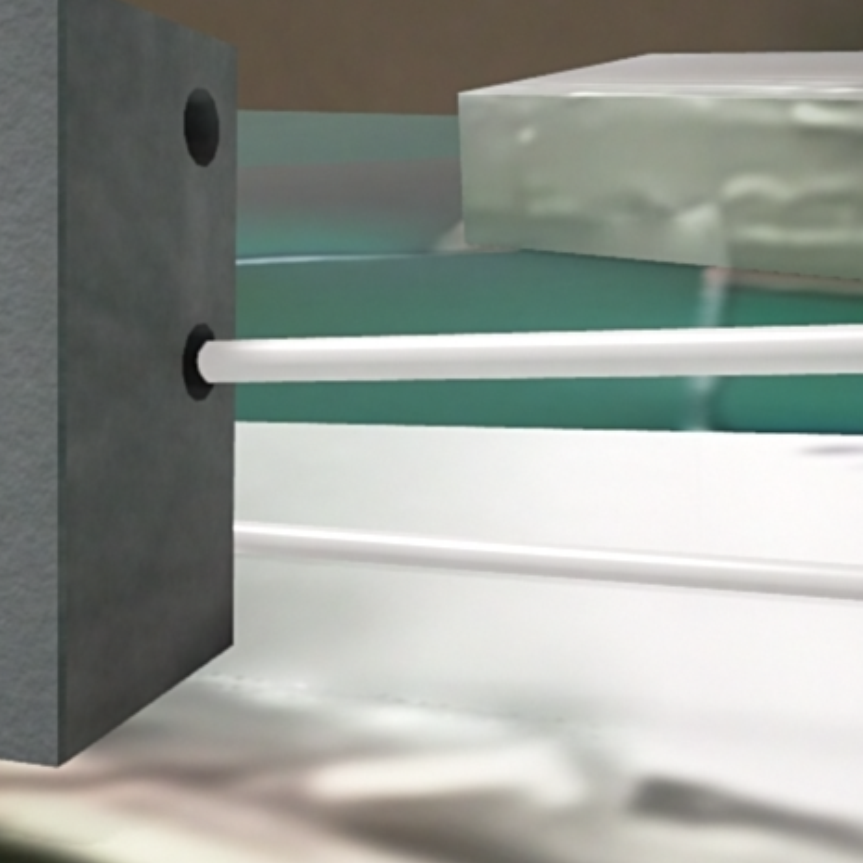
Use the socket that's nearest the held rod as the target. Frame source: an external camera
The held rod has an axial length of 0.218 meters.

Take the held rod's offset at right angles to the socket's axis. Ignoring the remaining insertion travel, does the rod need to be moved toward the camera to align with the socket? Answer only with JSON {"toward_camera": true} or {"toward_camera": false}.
{"toward_camera": false}
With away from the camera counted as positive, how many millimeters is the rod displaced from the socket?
-4.7 mm
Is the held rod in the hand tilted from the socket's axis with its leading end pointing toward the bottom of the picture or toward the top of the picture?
Down
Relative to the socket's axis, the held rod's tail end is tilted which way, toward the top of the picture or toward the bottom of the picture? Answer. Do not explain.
Up
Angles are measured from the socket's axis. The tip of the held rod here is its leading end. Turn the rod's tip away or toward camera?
toward
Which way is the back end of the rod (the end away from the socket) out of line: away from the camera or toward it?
Toward it
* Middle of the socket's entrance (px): (200,362)
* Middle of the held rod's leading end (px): (205,361)
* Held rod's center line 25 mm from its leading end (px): (414,357)
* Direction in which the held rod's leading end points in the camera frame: [-0.96, 0.03, 0.29]
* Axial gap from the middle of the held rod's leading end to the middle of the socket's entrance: 0.29 cm
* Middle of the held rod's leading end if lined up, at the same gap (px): (223,363)
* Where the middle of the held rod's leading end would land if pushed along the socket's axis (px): (182,360)
